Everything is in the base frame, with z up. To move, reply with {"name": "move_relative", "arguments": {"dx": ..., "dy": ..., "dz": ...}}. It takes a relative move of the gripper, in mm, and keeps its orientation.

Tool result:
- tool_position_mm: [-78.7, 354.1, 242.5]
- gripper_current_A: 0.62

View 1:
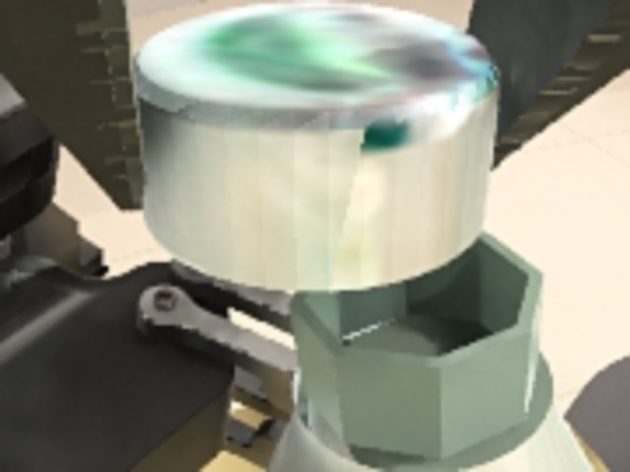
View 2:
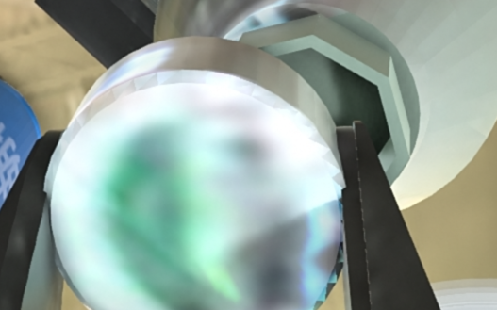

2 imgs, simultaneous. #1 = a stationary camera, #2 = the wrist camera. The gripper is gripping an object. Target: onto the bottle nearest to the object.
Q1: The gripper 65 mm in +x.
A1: {"name": "move_relative", "arguments": {"dx": 65.0, "dy": 0.0, "dz": 0.0}}
